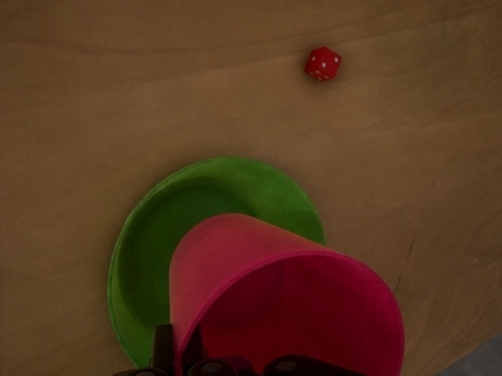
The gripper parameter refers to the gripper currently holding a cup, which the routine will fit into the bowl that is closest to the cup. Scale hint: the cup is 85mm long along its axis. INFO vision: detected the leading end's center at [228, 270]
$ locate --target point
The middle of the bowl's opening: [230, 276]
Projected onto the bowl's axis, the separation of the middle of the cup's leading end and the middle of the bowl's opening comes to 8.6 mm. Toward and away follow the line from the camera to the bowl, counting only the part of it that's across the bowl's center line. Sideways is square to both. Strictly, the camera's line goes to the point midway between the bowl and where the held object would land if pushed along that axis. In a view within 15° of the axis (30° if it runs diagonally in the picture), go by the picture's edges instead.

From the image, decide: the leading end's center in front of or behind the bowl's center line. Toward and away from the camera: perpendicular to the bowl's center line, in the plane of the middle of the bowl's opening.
In front
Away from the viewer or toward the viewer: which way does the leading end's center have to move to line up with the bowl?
Away
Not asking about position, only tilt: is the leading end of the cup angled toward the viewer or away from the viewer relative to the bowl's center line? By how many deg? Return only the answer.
3.9° away
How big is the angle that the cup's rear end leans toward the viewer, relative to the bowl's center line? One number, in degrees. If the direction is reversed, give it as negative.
3.9
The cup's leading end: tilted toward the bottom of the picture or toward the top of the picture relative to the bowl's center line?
Up
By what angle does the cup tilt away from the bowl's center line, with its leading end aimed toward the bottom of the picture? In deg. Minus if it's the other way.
-10.5
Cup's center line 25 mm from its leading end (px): [243, 290]
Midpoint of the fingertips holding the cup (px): [179, 351]
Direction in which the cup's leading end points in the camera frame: [-0.30, -0.19, 0.93]
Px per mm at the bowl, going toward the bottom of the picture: 2.0
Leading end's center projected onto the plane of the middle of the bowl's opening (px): [221, 266]
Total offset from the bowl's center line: 7.8 mm
